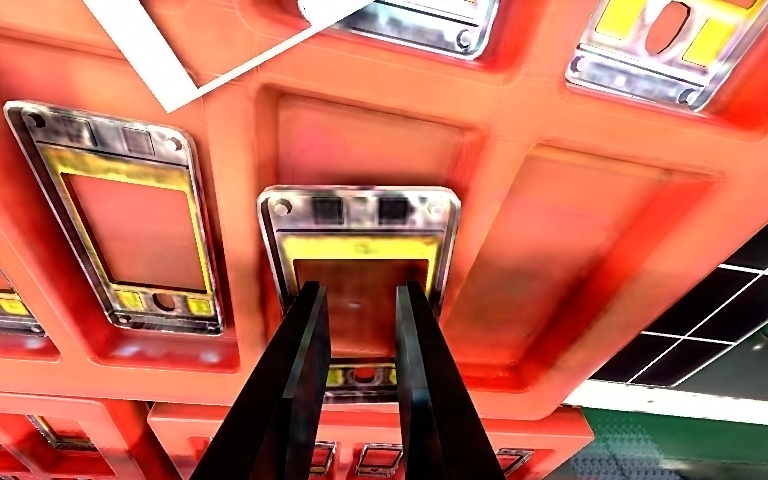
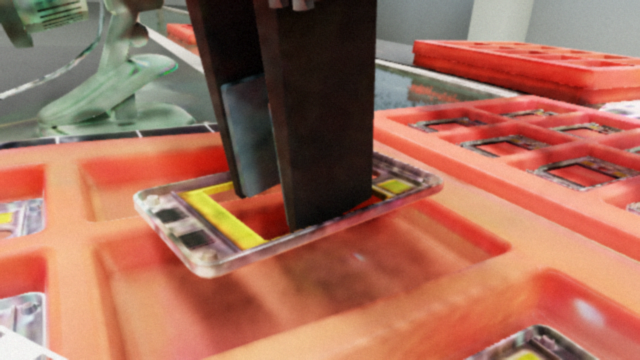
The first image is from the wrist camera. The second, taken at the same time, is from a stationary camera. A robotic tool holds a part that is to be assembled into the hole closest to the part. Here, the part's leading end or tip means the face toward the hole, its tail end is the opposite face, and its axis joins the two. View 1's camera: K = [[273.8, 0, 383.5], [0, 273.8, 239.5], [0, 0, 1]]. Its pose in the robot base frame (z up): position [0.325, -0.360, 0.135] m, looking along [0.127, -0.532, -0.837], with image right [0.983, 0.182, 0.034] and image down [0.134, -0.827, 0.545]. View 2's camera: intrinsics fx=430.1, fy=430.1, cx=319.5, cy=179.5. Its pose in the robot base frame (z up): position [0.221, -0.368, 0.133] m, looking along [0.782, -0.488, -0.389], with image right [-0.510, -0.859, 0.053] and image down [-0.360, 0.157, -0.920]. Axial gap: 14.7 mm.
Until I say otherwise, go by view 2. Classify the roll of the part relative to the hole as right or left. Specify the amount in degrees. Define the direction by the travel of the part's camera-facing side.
Right, 9°
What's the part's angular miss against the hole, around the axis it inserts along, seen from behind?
9 degrees counterclockwise
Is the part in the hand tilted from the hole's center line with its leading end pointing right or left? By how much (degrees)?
0°
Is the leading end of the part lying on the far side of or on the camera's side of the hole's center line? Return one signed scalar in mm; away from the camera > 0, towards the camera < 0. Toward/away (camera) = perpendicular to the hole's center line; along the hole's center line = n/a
5.1
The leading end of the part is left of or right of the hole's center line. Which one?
Left
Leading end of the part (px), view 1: (363, 317)
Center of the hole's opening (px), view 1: (348, 286)
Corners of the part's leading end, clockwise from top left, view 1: (257, 182), (460, 184), (421, 391), (308, 394)
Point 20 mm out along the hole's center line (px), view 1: (343, 329)
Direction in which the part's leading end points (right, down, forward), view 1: [-0.03, -0.55, 0.84]
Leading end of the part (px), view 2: (301, 198)
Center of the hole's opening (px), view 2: (309, 245)
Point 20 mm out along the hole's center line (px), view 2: (312, 191)
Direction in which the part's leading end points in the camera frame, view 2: [-0.06, 0.92, 0.39]
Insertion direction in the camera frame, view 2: [-0.05, 0.92, 0.39]
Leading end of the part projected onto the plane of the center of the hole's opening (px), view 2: (300, 236)
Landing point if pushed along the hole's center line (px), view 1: (364, 287)
